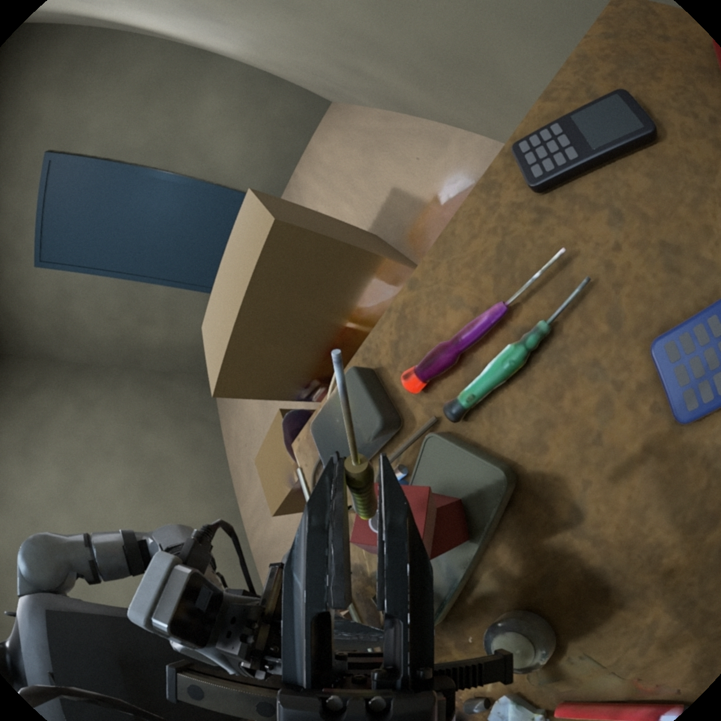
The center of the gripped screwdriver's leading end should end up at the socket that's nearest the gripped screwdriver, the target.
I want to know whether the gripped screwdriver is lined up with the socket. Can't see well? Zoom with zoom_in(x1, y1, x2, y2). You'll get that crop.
zoom_in(300, 460, 410, 570)
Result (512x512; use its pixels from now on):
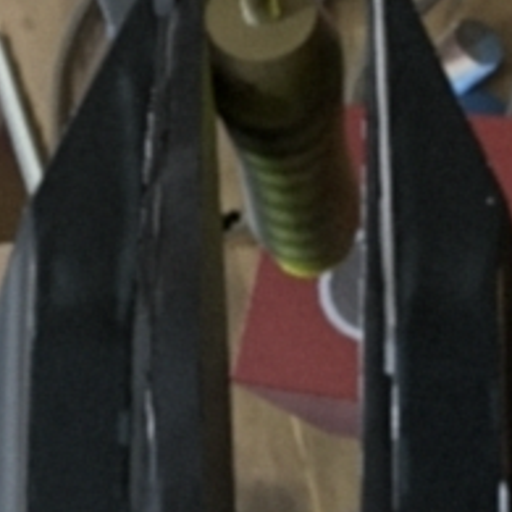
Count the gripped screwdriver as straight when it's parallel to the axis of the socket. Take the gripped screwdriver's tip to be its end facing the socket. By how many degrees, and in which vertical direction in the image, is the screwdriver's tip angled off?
8.1° down
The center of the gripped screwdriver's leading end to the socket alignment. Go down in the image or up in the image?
up
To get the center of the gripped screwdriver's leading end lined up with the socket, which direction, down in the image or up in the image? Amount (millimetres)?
up, 3 mm
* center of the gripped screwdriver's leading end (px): x=312, y=237
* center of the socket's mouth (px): x=379, y=283
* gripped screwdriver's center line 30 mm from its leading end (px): x=276, y=83
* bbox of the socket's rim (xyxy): [328, 233, 432, 333]
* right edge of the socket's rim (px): x=432, y=278
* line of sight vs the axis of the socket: 18.9°
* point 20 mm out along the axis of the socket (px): x=335, y=238
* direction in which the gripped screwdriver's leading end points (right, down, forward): [0.11, 0.77, 0.63]
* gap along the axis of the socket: 31 mm
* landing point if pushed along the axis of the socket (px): x=387, y=309
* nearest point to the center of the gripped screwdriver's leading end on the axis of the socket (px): x=304, y=207
